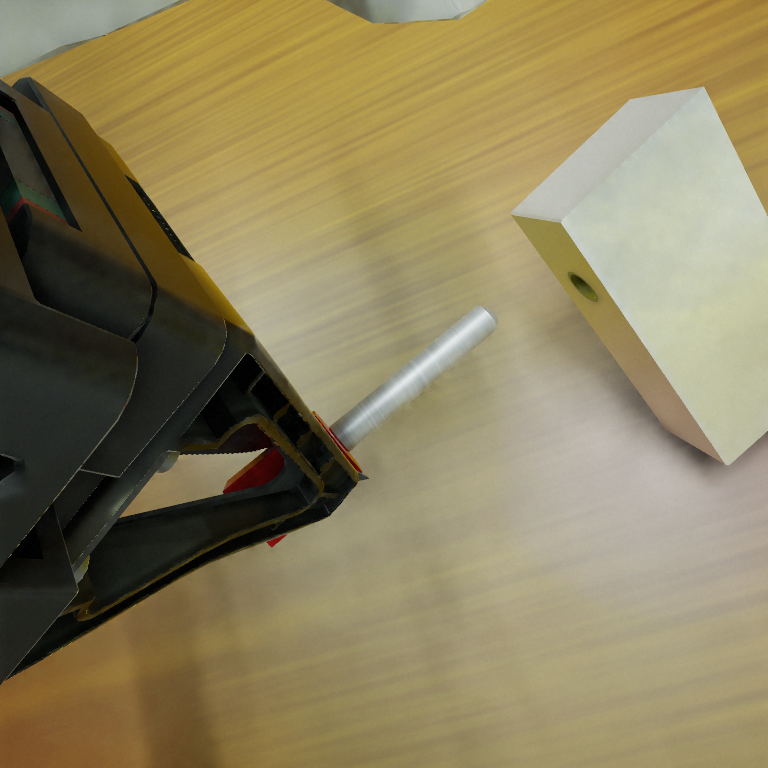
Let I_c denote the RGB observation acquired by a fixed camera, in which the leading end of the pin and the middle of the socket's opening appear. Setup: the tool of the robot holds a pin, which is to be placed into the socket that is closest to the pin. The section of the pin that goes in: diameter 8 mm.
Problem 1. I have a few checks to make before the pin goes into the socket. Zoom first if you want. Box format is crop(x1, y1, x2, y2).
crop(390, 150, 680, 440)
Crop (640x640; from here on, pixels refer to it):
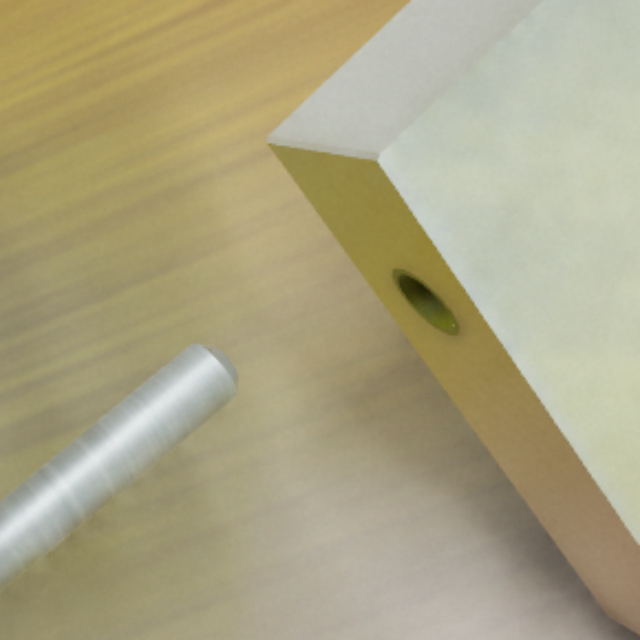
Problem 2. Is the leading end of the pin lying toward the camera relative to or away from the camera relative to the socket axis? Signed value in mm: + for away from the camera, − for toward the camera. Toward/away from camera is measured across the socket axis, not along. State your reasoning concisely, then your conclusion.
Leading end at (223, 362), socket at (425, 302)
Gap along the axis ≈ 21.9 mm
Pushed straight in, it lands at (365, 230)
Its miss has a component of 7.4 px toward the camera
Scale that way ≈ 2.65 px/mm
Offset = 7.4 / 2.65 = 2.8 mm
So: -2.8
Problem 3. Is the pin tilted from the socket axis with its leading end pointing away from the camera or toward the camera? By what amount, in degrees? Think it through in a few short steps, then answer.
If it were straight, the pin would be seen about 81° from end-on
It's seen about 73° from end-on
Its back end leans 81 - 73 = 8° toward the camera, so its leading end points away from the camera
So: Away, 8 degrees
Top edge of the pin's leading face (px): (200, 336)
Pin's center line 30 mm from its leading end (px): (22, 527)
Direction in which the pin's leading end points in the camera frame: [0.77, -0.63, 0.08]
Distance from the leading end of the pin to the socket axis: 11.1 mm
